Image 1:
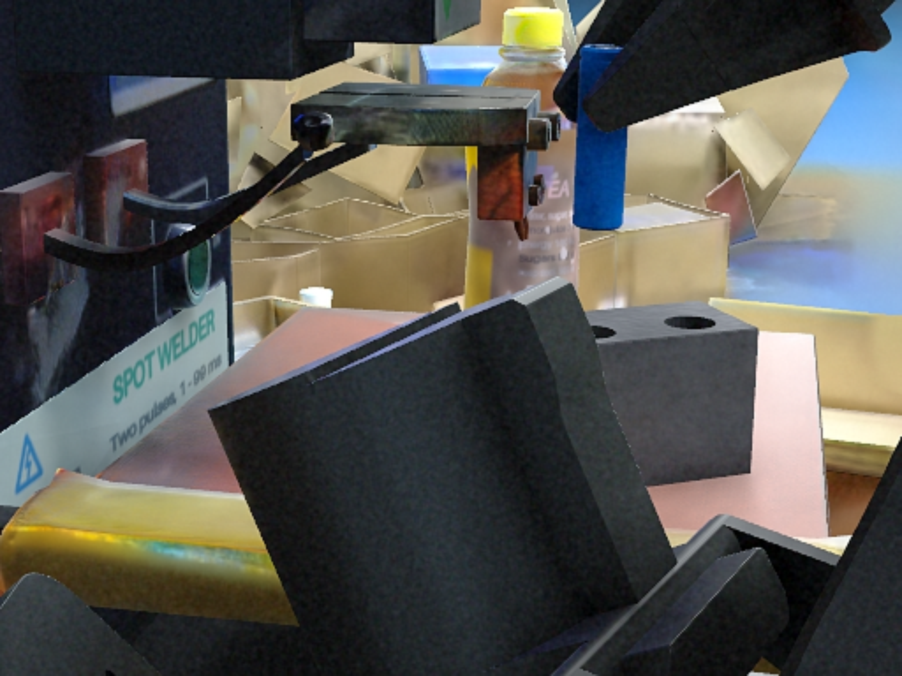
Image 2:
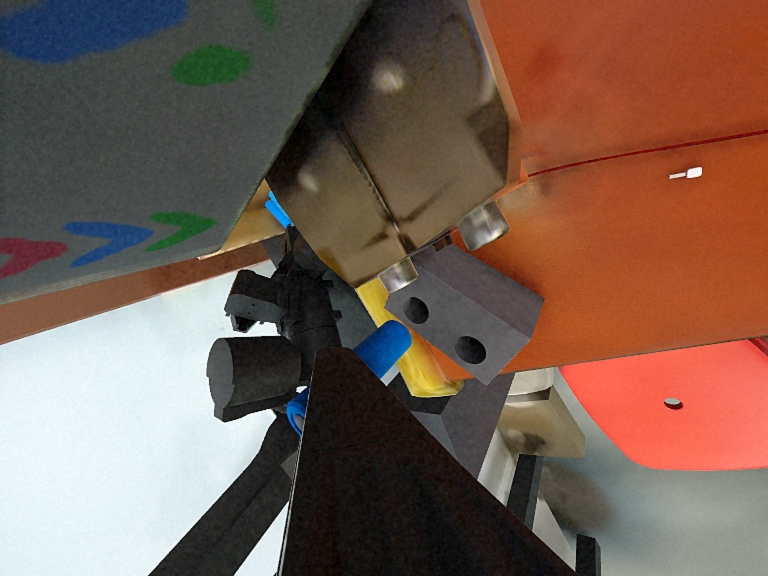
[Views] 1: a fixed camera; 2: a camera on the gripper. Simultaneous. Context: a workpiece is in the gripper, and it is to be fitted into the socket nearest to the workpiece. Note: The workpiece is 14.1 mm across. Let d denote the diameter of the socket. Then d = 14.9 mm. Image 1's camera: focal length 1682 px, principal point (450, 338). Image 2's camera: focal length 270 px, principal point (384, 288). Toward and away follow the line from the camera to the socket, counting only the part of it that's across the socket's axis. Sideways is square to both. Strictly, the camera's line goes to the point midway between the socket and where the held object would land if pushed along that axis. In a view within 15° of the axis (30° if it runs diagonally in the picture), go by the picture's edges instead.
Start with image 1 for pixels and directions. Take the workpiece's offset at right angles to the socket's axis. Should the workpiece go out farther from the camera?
No

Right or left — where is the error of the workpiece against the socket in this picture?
Right

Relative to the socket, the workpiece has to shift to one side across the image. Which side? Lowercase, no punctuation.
left

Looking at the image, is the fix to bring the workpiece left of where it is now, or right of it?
The fix is to bring it left.
